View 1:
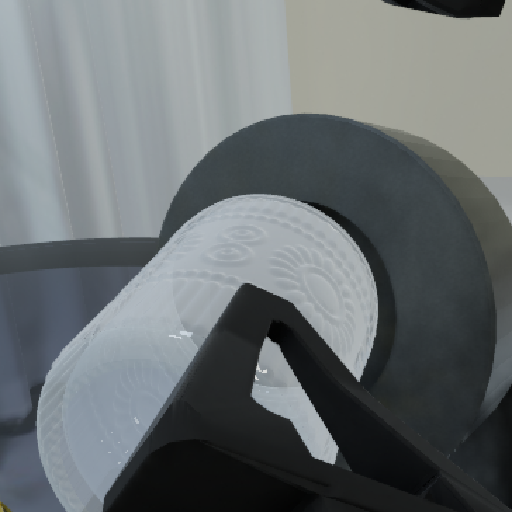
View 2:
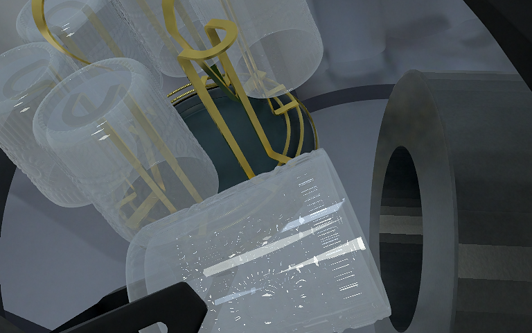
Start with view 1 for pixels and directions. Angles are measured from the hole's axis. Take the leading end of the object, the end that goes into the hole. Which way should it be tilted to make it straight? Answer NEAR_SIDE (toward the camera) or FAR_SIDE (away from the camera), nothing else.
NEAR_SIDE

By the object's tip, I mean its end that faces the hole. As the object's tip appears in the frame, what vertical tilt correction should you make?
Tip tilted down

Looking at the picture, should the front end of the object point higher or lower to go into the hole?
lower

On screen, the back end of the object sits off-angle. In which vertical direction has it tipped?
Down

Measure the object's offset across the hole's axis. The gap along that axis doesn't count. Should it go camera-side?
No.

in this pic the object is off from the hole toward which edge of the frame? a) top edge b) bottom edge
a
